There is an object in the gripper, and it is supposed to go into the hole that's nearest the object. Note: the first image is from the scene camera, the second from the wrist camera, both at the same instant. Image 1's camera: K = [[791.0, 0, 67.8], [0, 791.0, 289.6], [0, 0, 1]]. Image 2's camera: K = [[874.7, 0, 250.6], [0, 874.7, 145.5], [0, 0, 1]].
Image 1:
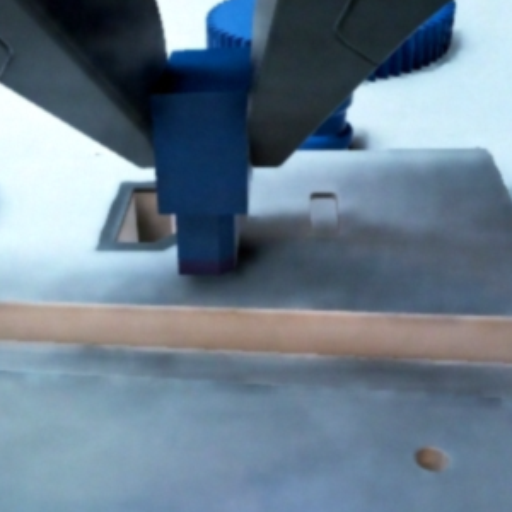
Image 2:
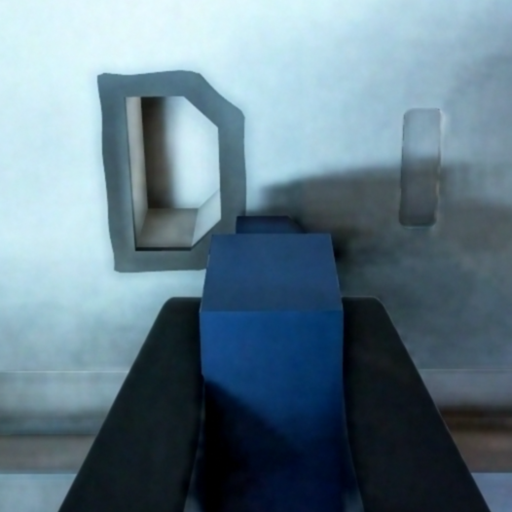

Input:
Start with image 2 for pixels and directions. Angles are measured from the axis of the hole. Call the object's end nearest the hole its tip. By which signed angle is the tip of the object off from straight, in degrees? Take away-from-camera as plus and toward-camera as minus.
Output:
+4°
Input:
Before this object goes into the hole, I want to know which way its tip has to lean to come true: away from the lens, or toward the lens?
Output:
Toward the lens
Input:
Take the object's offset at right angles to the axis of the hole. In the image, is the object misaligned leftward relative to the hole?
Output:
No
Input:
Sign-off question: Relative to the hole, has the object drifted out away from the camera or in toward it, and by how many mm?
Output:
Out away from the camera, 11.4 mm
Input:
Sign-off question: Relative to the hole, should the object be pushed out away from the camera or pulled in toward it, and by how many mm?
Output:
In toward the camera, 11.4 mm
